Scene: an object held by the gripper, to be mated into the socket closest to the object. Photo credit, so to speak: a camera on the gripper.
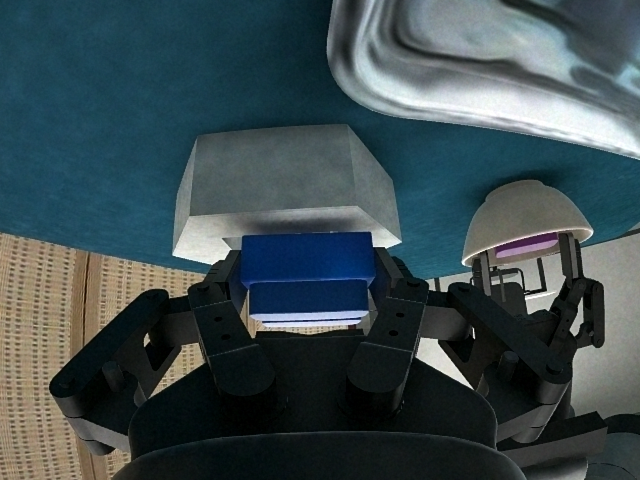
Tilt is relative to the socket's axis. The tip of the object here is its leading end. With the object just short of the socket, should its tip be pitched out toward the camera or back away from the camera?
Out toward the camera
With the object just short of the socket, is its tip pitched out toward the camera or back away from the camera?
Back away from the camera
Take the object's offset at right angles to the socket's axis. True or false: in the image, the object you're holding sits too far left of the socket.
False
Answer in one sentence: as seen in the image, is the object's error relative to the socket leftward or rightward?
Its error is rightward.
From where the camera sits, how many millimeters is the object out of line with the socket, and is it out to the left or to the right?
13.8 mm, to the right
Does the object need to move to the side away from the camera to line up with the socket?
Yes
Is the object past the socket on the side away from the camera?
No
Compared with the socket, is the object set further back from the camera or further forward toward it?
Further forward
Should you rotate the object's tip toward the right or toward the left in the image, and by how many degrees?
Toward the left, 1.9°
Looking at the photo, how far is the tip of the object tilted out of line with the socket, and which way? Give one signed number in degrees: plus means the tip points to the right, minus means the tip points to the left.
1.9°
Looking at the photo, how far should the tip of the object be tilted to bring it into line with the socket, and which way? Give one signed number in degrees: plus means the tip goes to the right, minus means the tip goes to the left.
-1.9°
